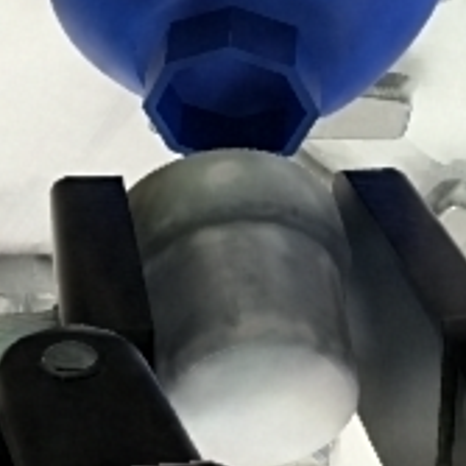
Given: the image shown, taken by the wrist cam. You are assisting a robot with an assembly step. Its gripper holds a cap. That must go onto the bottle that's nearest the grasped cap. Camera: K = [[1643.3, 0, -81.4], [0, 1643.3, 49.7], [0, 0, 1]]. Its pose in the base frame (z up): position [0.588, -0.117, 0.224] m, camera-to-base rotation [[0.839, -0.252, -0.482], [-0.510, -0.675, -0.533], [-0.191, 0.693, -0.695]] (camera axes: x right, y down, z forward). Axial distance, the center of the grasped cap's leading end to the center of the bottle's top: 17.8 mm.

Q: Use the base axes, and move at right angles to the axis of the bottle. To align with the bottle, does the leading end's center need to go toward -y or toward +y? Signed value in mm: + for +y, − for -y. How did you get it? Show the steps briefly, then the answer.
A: Move to the right ≈ -0.1 mm, along [0.89, -0.45, 0.00]
Move away from the viewer ≈ -0.1 mm, along [-0.45, -0.89, 0.00]
y: -0.1 × -0.45 + -0.1 × -0.89 = 0.1 mm
Answer: 0.1
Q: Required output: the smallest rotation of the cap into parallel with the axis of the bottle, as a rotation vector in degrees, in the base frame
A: [1, -14, 0]
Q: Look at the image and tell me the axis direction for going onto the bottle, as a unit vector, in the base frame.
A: [0.00, 0.00, -1.00]
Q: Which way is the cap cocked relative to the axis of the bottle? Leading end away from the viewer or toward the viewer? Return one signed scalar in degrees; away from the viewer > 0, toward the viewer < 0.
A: 8
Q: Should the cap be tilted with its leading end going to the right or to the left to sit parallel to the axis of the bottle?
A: right
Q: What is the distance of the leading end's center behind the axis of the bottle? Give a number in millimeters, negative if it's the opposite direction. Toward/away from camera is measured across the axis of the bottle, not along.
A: 0.1
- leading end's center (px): (220, 234)
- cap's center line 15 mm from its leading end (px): (244, 339)
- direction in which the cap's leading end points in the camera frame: [-0.01, -0.59, 0.81]
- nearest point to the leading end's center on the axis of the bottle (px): (219, 233)
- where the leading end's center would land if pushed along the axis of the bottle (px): (230, 112)
